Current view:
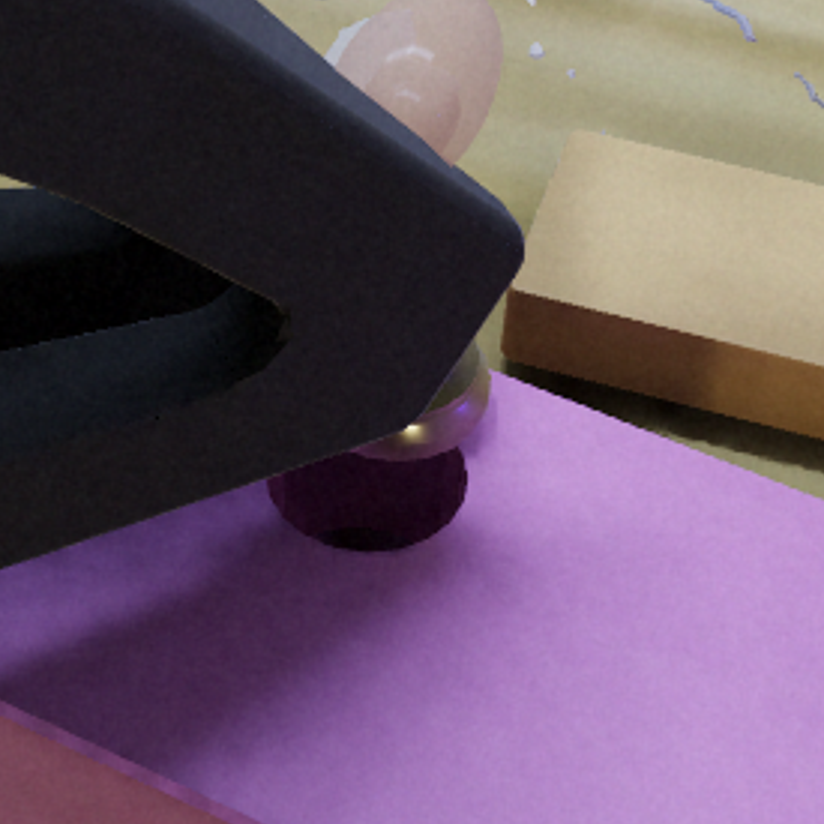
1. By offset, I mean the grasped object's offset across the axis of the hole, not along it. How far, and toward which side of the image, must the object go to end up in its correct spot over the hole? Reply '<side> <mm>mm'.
left 1.4mm
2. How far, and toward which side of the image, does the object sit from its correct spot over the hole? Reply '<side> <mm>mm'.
right 1.4mm
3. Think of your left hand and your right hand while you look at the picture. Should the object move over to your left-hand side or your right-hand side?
It should move over to the left-hand side.
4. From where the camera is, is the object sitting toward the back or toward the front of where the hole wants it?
back
